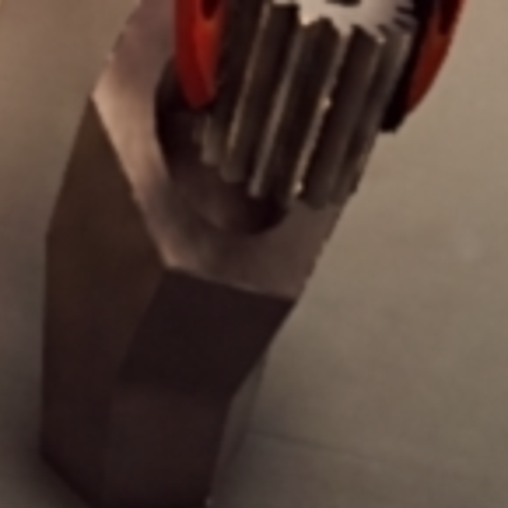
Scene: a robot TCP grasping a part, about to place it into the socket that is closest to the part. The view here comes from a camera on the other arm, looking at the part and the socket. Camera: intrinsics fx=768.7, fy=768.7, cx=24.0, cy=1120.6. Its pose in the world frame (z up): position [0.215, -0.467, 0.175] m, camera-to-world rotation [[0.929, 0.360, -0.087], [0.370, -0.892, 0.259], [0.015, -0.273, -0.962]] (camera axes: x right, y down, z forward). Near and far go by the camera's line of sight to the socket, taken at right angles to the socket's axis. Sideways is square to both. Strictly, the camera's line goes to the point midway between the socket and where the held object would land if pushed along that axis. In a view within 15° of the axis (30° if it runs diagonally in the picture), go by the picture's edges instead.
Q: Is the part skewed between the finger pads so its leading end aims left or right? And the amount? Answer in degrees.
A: 0 deg
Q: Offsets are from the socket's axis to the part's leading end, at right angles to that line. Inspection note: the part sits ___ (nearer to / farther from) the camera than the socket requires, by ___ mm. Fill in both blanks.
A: Nearer to, 11.6 mm
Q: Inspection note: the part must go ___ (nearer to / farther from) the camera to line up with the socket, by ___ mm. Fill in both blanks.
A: Farther from, 11.6 mm
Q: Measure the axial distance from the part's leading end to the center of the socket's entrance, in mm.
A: 11.8 mm
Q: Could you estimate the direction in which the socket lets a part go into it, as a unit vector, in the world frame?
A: [-0.38, 0.21, -0.90]
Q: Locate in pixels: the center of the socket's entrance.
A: (230,139)
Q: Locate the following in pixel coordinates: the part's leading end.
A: (274,162)
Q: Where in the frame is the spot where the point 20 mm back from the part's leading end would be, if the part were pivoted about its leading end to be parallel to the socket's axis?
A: (328,62)
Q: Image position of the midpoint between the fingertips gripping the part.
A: (292,121)
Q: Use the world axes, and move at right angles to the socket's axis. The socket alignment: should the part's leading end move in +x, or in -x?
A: -x
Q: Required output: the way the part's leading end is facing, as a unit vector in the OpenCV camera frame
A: [-0.15, 0.33, 0.93]
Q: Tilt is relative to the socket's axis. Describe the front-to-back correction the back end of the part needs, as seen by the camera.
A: Leaning toward the camera
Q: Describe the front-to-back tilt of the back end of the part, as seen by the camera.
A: Leaning away from the camera
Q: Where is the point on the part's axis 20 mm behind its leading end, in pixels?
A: (315,28)
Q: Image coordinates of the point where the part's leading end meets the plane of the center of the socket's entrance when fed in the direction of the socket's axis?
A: (247,212)
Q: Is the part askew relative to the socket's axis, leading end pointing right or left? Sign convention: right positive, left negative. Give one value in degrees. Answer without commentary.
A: 16
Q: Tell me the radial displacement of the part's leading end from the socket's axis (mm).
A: 16.7 mm
